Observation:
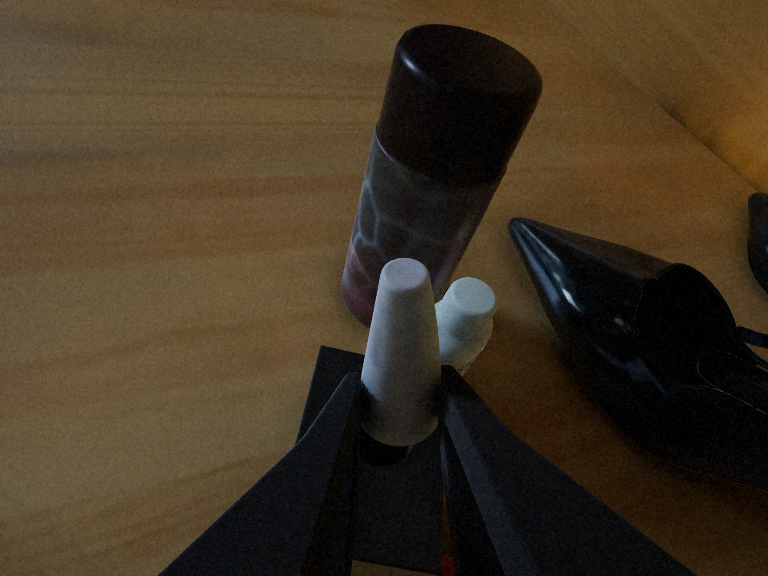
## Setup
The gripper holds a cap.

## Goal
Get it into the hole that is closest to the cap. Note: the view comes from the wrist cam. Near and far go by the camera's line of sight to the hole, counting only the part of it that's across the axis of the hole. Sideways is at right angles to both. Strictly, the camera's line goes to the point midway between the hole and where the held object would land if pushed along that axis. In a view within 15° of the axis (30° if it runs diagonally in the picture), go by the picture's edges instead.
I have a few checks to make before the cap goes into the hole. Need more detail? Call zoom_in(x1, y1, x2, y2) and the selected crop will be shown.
zoom_in(250, 230, 580, 560)
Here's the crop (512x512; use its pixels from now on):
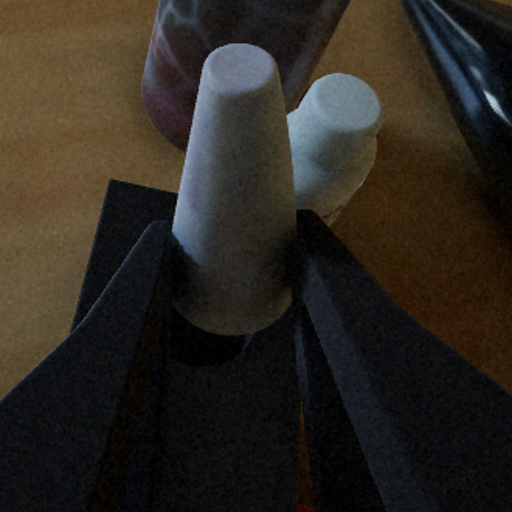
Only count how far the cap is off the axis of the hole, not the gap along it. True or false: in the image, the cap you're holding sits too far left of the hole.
False
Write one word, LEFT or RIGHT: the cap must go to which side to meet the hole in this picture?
LEFT
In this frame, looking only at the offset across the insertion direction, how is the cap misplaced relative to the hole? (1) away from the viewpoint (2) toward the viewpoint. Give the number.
2
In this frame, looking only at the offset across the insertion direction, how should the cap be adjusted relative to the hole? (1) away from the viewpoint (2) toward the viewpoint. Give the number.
1
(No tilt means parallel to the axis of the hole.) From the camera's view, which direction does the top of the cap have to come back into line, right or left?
Right
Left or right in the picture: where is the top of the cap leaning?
Left
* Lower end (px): [230, 276]
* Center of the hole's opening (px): [199, 308]
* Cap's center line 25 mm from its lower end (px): [233, 204]
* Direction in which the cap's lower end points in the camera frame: [0.00, 0.64, 0.76]
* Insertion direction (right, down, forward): [-0.21, 0.61, 0.76]
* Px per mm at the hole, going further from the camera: 4.7
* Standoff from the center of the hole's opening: 20.6 mm
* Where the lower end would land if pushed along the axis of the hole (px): [206, 318]
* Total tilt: 12°
